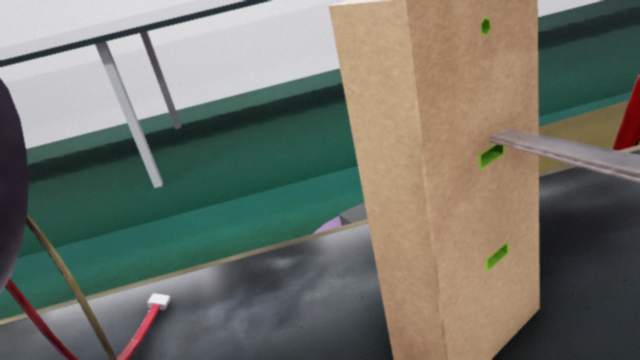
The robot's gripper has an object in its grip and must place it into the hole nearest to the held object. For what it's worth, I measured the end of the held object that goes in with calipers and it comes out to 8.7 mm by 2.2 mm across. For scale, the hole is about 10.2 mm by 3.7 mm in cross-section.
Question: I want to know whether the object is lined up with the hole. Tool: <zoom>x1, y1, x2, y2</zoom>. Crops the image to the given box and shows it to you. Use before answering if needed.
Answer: <zoom>410, 10, 640, 240</zoom>
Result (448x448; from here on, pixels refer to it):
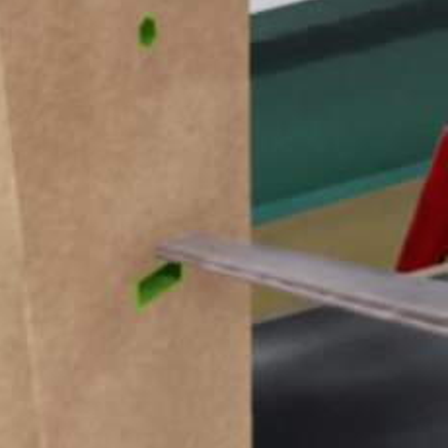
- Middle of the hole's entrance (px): x=160, y=280
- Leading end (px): x=177, y=244
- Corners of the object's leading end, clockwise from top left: x=154, y=242, x=201, y=230, x=200, y=245, x=153, y=258
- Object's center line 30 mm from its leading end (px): x=407, y=299
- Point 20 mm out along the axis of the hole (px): x=307, y=309
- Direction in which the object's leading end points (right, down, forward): [-0.47, -0.27, 0.84]
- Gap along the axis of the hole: 4.3 mm
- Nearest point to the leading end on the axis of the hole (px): x=189, y=286
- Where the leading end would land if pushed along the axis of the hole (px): x=148, y=239
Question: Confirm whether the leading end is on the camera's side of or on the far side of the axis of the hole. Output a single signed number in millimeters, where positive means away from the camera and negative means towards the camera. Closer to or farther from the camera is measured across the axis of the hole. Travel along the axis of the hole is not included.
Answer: -5.2
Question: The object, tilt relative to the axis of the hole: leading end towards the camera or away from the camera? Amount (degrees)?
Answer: Away, 10°
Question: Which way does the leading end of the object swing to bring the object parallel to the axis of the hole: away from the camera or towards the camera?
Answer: Towards
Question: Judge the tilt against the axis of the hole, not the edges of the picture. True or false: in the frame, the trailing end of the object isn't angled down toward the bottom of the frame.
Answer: False
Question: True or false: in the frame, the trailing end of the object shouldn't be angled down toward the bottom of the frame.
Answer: True
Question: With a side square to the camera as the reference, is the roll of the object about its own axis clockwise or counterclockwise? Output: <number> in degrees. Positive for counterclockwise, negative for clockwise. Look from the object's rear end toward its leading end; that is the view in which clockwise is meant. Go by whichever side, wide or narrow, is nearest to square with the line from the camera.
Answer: 20
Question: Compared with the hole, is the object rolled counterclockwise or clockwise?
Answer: Clockwise
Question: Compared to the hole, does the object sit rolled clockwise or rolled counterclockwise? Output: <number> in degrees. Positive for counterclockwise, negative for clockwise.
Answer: -9
